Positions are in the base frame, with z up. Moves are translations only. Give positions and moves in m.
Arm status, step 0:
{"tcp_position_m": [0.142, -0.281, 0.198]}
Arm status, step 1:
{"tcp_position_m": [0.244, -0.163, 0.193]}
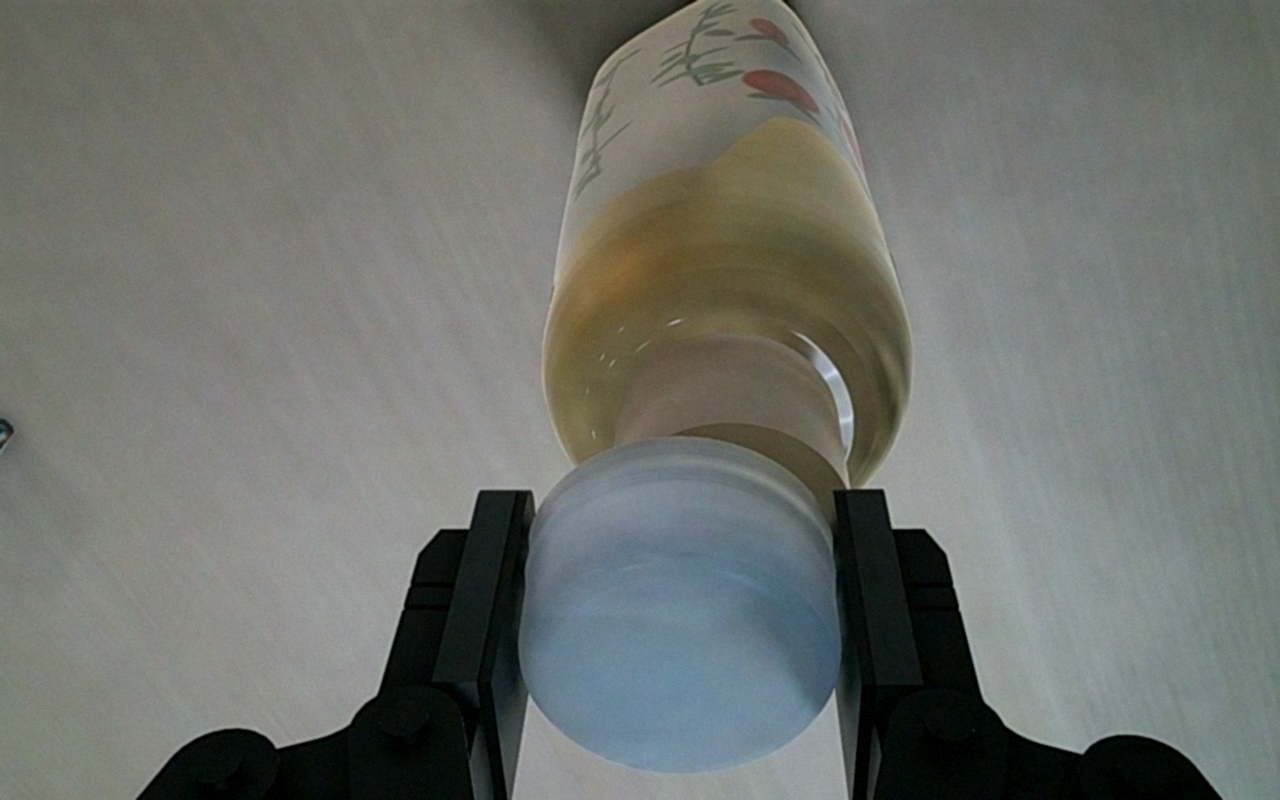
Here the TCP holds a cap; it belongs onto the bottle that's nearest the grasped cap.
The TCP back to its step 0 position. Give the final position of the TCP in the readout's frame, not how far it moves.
[0.142, -0.281, 0.198]
